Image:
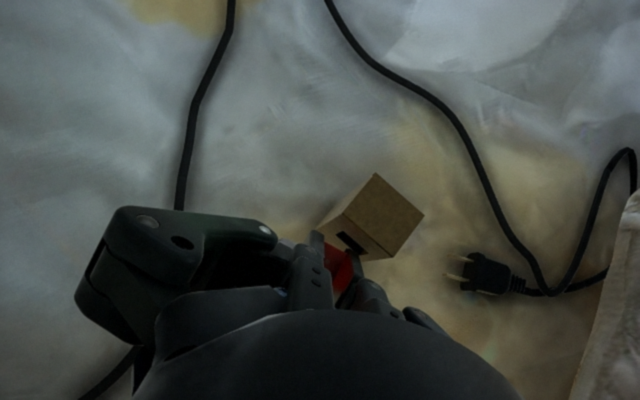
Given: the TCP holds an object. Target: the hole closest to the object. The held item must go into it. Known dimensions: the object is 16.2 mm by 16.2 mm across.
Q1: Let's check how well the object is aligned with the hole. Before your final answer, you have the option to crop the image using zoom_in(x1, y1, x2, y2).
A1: zoom_in(280, 200, 380, 300)
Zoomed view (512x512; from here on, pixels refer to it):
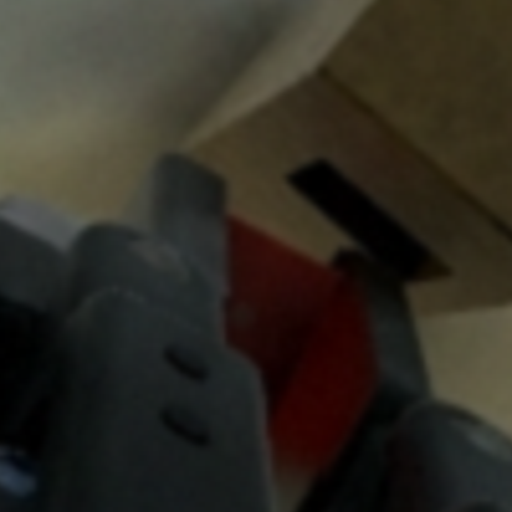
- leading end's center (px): (261, 246)
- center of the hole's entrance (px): (365, 223)
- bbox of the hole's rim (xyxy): [280, 156, 458, 285]
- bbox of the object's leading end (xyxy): [171, 195, 357, 293]
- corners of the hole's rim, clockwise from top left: (280, 176), (322, 156), (458, 274), (405, 285)
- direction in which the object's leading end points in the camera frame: [0.45, -0.84, 0.30]
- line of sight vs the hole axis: 76°
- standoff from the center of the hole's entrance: 9.8 mm
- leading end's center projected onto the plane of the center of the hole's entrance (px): (323, 169)
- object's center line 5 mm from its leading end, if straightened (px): (228, 287)

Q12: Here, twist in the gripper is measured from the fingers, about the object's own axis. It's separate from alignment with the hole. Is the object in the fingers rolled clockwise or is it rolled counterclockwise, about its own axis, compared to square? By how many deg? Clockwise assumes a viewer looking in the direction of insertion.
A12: 1° counterclockwise

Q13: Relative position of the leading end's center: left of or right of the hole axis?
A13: left

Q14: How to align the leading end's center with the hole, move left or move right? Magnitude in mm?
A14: 6.5 mm right

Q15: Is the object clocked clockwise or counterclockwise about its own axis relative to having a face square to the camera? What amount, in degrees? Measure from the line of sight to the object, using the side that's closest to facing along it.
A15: 9° clockwise

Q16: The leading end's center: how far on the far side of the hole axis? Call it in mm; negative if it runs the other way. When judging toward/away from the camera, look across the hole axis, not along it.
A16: -6.1

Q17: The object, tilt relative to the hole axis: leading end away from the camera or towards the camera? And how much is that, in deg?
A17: 0°

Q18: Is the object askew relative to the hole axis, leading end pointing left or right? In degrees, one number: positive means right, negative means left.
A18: -12

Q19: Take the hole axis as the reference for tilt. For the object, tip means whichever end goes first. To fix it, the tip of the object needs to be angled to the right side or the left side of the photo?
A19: It needs to be angled to the right side.
